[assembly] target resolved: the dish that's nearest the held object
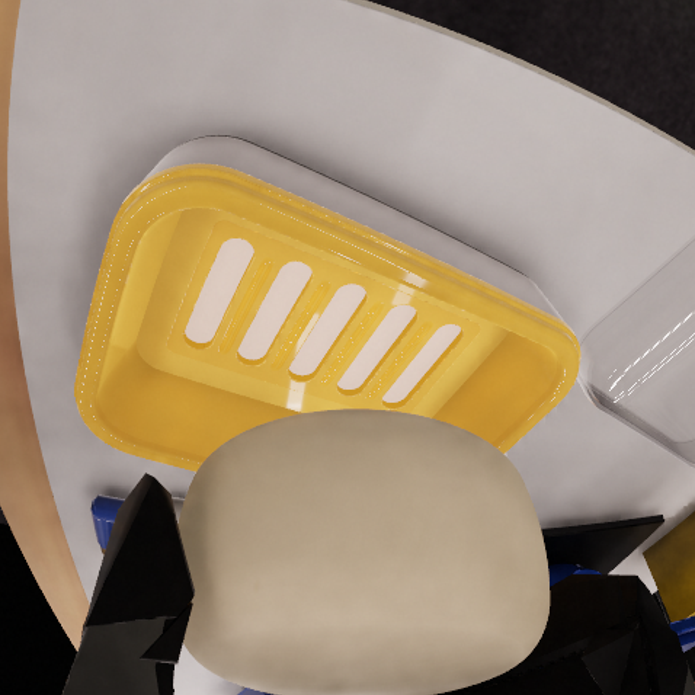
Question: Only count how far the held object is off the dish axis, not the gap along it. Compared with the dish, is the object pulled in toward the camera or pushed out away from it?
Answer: Pulled in
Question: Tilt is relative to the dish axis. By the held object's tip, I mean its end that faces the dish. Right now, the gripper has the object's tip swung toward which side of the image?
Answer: Right
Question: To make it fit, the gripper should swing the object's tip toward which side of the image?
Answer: Left
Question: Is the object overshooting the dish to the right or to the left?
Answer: right
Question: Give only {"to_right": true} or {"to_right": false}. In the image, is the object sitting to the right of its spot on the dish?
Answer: {"to_right": true}
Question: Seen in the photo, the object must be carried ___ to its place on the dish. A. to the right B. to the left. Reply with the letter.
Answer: B
